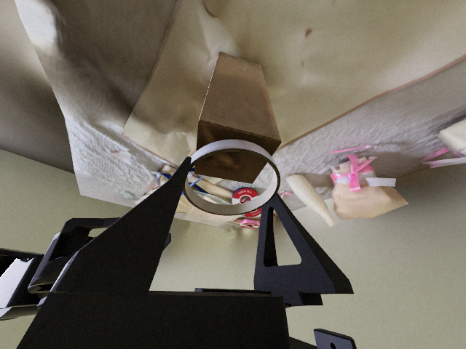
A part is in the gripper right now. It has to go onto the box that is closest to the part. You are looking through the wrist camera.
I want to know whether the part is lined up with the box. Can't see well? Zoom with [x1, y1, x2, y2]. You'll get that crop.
[150, 60, 340, 250]
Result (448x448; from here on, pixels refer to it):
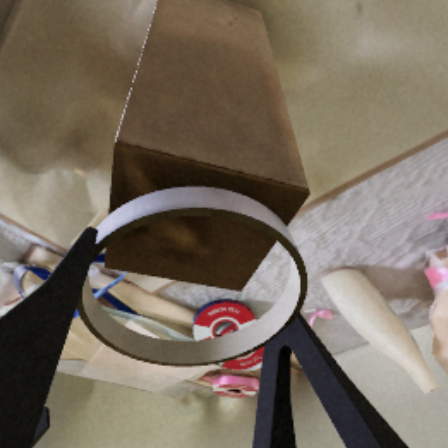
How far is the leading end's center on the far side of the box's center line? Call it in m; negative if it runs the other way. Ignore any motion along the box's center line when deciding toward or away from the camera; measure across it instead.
0.0115
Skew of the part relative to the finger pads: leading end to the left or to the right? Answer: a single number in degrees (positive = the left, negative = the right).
0
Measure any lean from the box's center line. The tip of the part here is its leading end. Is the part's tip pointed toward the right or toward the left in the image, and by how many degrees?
Toward the left, 5°
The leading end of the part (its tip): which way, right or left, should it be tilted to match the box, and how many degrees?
Right, 5°
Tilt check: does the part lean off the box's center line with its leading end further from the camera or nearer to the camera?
further
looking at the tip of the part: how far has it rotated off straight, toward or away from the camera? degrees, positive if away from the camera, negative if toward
+11°
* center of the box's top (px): [192, 236]
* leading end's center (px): [191, 282]
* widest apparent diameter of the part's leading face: 217 px
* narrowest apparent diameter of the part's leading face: 157 px
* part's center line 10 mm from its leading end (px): [192, 302]
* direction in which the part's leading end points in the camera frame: [-0.06, -0.68, 0.73]
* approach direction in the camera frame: [0.03, -0.80, 0.60]
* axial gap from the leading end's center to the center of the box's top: 0.0132 m
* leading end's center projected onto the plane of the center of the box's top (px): [192, 255]
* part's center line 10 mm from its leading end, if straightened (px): [190, 305]
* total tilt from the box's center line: 12 degrees
